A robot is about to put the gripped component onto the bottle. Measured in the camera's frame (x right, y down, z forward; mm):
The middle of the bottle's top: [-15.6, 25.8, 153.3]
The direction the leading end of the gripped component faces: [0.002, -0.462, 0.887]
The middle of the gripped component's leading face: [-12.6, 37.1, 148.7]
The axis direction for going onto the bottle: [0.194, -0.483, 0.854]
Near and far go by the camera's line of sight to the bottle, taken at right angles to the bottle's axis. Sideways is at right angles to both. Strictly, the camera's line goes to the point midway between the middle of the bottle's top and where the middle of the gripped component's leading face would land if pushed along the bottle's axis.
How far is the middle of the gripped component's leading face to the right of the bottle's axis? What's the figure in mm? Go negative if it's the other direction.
7.0

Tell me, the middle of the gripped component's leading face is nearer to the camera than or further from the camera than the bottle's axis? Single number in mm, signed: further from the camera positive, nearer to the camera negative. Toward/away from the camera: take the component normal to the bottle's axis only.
5.6

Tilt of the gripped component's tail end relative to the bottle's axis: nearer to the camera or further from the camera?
Nearer

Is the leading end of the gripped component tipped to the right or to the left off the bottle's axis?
Left
